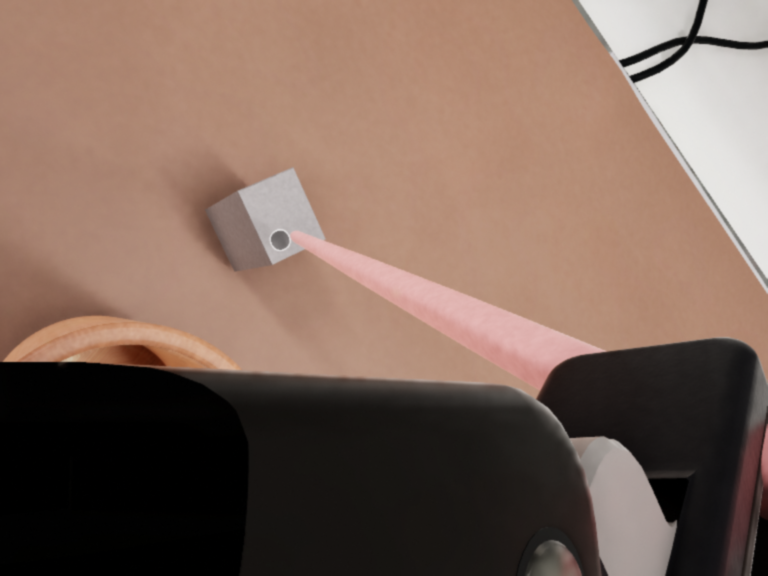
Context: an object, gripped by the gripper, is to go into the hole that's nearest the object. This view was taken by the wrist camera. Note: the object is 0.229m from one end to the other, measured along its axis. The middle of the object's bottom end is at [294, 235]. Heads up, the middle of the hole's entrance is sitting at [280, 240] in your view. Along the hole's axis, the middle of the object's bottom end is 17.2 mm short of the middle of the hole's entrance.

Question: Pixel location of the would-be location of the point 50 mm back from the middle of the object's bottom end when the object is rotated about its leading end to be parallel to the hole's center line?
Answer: [348, 220]
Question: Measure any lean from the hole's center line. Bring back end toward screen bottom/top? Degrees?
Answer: Toward screen top, 9°
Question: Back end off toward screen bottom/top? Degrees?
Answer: Toward screen bottom, 9°
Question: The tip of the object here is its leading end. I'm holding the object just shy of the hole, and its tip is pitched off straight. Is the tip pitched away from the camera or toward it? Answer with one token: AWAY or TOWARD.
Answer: AWAY
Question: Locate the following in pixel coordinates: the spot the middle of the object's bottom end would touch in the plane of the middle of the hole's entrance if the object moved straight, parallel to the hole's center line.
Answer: [280, 239]
